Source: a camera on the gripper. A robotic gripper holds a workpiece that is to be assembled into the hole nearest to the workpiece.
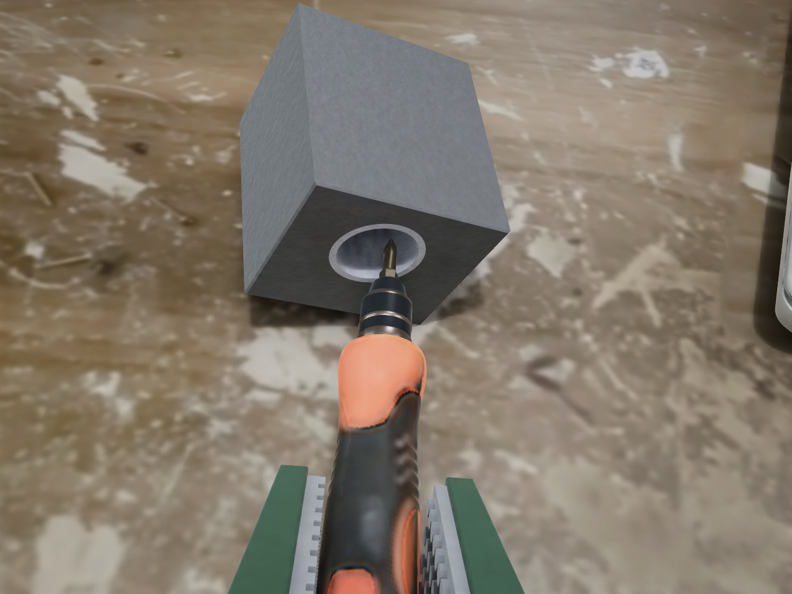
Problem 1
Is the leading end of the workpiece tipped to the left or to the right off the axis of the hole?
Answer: right
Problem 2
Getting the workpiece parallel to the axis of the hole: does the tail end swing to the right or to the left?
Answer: right
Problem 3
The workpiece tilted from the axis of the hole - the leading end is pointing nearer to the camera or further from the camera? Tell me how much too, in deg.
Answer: further, 4°
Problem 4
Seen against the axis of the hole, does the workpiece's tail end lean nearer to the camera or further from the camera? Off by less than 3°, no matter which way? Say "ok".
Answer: nearer
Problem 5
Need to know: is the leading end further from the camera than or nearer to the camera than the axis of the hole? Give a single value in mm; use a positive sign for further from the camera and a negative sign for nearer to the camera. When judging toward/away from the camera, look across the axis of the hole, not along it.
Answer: -5.3
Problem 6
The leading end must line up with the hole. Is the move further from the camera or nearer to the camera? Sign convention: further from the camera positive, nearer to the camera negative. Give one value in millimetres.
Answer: 5.3
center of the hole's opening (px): (377,254)
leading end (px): (391,240)
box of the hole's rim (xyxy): [336, 228, 418, 278]
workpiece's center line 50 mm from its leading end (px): (377,438)
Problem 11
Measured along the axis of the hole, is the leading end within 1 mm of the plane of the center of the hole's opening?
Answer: yes
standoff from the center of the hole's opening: 0.4 mm
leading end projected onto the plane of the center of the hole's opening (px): (390,238)
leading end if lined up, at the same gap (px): (377,255)
